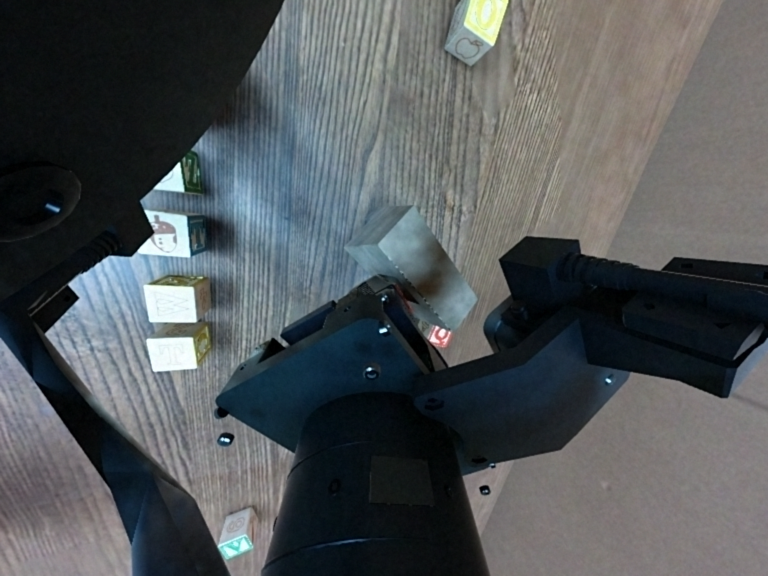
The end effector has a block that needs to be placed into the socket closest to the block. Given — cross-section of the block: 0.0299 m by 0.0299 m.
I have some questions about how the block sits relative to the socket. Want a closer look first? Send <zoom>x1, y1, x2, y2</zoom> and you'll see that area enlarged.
<zoom>350, 230, 450, 330</zoom>
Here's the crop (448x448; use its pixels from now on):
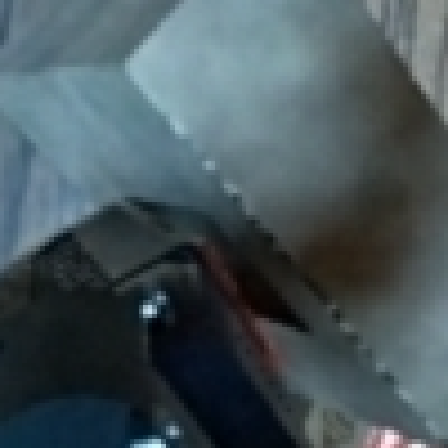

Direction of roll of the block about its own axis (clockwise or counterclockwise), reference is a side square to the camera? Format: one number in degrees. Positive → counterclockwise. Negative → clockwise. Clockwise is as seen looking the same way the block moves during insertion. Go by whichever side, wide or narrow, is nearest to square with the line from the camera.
-35

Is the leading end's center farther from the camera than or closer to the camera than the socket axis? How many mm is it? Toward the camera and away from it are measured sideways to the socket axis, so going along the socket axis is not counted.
Can't tell exactly from this view: somewhere between 9.0 mm closer and 4.0 mm farther. I'd look again from closer, or from another side.

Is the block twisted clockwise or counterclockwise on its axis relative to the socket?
clockwise

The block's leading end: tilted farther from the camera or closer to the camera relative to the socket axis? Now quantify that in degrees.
farther, 1°

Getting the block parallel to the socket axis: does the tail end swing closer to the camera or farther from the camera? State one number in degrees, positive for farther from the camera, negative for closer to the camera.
1

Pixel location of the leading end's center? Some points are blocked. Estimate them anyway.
[199, 278]

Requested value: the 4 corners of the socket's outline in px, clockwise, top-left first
[118, 195], [205, 210], [315, 335], [218, 303]

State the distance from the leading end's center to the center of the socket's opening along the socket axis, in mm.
4.7 mm
